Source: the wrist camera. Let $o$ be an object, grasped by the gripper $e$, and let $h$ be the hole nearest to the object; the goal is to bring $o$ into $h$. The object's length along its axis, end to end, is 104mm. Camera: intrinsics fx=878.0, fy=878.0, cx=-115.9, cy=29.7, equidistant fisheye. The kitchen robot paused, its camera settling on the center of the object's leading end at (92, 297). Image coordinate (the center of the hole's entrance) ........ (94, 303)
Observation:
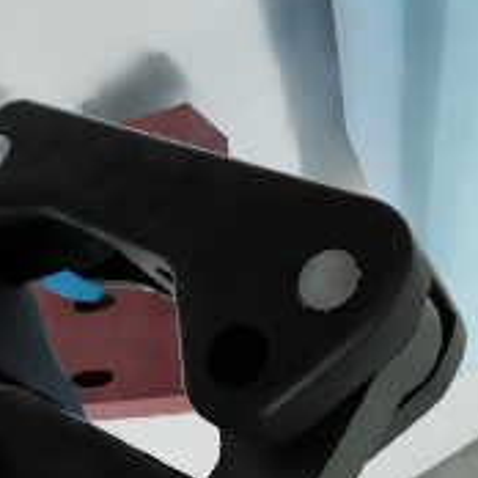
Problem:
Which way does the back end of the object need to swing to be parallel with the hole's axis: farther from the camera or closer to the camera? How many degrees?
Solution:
Farther, 4 degrees
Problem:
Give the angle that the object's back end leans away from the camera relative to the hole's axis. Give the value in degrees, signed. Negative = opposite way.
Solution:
-4
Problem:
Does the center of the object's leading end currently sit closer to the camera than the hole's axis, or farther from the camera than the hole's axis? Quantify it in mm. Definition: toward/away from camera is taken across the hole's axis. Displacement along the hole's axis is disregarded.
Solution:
Closer, 5.7 mm
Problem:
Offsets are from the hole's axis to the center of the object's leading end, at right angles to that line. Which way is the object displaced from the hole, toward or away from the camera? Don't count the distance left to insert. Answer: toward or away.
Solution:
toward
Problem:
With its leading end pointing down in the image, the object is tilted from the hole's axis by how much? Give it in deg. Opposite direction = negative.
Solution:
4
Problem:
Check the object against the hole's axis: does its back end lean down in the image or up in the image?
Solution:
Up
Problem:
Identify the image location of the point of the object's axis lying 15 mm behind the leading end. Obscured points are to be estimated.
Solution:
(63, 279)
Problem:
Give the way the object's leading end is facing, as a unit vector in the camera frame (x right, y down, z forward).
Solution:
[0.63, 0.51, 0.59]
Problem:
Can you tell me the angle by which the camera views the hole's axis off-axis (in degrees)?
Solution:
36 degrees
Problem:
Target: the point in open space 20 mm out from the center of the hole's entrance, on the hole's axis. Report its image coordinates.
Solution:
(51, 283)
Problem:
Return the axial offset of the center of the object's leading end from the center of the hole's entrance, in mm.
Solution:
9.8 mm
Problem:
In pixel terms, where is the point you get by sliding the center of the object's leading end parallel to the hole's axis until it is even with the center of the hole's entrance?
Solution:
(112, 306)
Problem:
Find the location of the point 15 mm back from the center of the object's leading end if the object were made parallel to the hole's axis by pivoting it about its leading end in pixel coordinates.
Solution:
(58, 281)
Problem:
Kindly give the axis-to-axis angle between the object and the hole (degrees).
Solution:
5 degrees
